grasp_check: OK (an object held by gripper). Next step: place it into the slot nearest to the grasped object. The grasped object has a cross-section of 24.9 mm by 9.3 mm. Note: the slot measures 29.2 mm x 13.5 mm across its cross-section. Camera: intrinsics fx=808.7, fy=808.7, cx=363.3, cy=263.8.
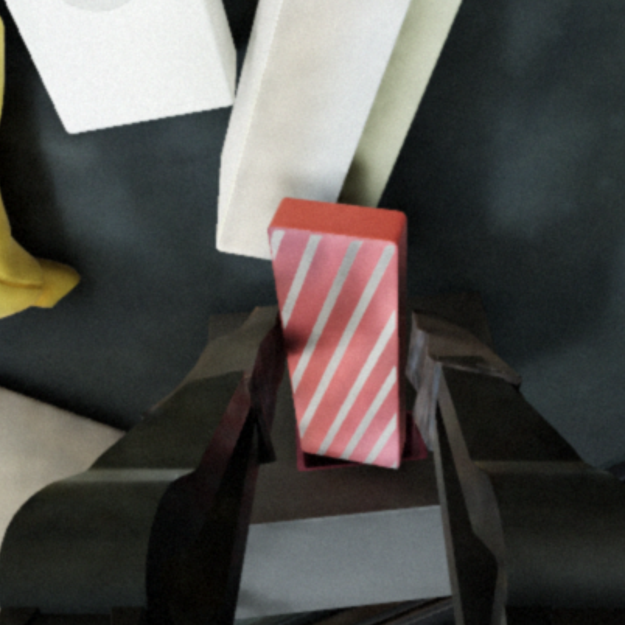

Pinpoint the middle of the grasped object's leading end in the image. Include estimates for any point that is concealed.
[353, 445]
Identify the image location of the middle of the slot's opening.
[360, 439]
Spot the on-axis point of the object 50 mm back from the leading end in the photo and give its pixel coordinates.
[343, 310]
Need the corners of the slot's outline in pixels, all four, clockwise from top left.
[301, 423], [413, 412], [420, 456], [304, 468]
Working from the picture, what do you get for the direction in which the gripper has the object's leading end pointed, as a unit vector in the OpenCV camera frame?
[0.03, 0.72, 0.70]
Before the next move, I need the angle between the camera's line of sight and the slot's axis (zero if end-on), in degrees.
35°
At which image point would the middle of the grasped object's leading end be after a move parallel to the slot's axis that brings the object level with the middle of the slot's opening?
[354, 450]
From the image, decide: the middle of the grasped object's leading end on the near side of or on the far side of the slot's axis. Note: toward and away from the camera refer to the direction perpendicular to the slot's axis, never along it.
Near side
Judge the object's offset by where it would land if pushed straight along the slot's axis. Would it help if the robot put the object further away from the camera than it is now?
Yes
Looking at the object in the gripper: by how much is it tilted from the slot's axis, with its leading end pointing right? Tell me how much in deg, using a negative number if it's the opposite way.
0
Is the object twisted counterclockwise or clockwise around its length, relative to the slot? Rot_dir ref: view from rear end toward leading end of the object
Clockwise
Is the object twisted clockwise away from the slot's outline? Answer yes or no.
Yes
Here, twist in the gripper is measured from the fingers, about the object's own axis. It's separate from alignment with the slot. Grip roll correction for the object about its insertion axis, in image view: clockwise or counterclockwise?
counterclockwise
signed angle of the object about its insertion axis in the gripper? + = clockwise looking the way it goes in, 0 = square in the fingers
+13°
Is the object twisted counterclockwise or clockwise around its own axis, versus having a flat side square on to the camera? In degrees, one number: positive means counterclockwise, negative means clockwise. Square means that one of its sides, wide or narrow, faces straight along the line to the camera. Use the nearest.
-17
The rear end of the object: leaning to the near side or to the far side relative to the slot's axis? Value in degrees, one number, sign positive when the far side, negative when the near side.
-1
